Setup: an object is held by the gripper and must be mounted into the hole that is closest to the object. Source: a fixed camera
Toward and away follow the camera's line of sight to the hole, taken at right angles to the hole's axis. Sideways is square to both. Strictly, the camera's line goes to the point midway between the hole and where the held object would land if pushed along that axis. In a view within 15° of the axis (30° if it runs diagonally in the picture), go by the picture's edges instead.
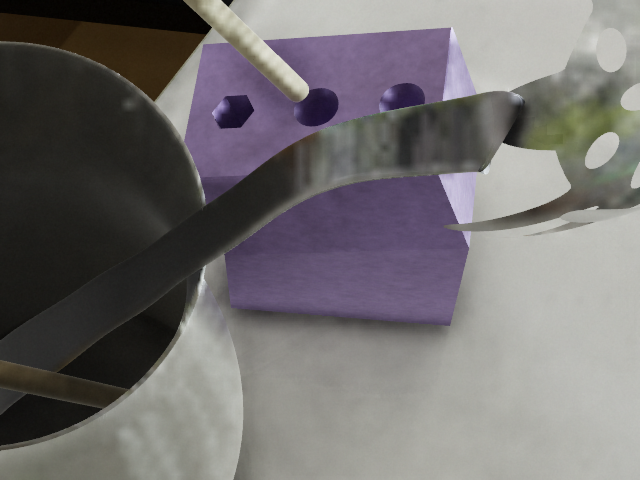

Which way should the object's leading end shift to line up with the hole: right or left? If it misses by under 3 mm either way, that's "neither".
neither
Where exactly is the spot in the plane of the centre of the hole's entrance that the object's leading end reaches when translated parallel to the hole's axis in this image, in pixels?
[308, 107]
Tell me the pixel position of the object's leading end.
[302, 94]
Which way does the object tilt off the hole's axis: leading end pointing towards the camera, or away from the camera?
towards
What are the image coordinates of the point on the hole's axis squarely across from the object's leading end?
[310, 94]
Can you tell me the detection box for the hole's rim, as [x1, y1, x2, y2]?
[294, 88, 338, 126]
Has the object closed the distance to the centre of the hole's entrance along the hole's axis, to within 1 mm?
no
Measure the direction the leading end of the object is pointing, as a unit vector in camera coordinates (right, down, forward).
[0.59, 0.51, 0.63]
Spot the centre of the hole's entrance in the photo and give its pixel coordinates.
[316, 107]
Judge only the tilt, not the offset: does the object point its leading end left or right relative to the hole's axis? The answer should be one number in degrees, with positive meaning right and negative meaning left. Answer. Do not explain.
16
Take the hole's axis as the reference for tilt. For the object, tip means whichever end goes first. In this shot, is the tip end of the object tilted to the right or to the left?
It's tilted to the right.
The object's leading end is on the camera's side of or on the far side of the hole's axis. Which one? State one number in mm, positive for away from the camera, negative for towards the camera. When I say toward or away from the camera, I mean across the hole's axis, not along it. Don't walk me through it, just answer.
1
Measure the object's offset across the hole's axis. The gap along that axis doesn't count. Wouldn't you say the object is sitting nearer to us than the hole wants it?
No
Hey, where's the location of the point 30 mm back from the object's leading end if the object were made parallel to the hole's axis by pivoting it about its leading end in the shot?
[263, 17]
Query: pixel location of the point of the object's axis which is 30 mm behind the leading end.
[222, 19]
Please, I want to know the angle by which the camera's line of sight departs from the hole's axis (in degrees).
39 degrees
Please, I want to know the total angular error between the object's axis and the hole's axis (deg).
21 degrees
